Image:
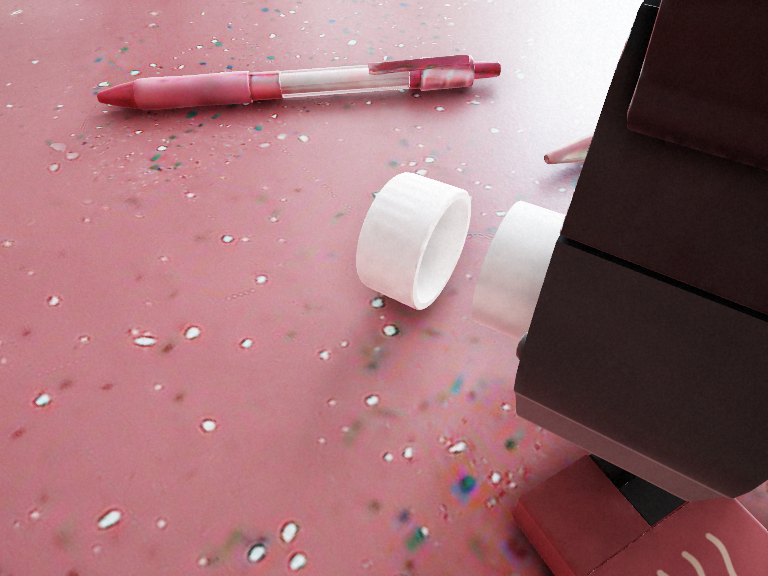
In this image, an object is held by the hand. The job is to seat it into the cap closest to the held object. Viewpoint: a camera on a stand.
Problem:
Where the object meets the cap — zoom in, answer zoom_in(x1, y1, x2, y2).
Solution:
zoom_in(310, 100, 580, 370)
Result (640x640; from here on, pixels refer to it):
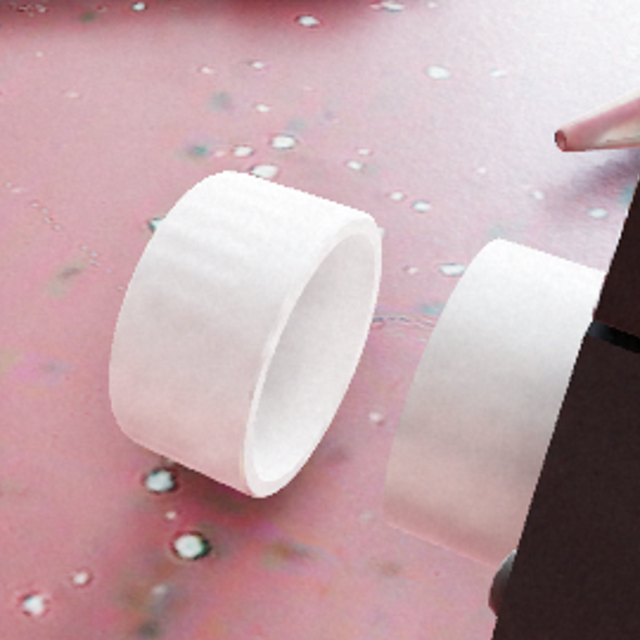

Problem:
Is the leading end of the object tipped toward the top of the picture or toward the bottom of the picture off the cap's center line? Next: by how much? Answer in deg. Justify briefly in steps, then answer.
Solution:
Leading end at [447, 385]
10 mm back along its center line: [559, 426]
If it were straight, that would be at [558, 428]
The difference has a component of 2.0 px toward the top of the picture
At about 12.08 px/mm, that's 2.0 / 12.08 = 0.2 mm
Its tail end leans asin(0.2 / 10) = 1° that way, so its leading end points toward the bottom of the picture
So: down, 1°

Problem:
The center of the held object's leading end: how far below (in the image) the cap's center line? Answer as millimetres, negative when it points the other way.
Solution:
-2.2

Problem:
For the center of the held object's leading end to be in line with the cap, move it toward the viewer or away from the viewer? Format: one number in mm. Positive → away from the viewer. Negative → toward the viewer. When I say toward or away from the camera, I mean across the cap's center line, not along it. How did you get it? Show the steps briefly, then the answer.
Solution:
Leading end at [447, 385], cap at [316, 359]
Gap along the axis ≈ 16.5 mm
Pushed straight in, it lands at [278, 319]
Its miss has a component of 49.5 px toward the viewer
Scale that way ≈ 3.24 px/mm
Offset = 49.5 / 3.24 = 15.3 mm
So: 15.3
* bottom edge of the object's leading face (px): [392, 526]
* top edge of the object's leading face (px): [504, 241]
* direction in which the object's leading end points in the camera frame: [-0.86, -0.36, 0.36]
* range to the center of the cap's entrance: 14.3 cm
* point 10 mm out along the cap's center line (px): [407, 395]
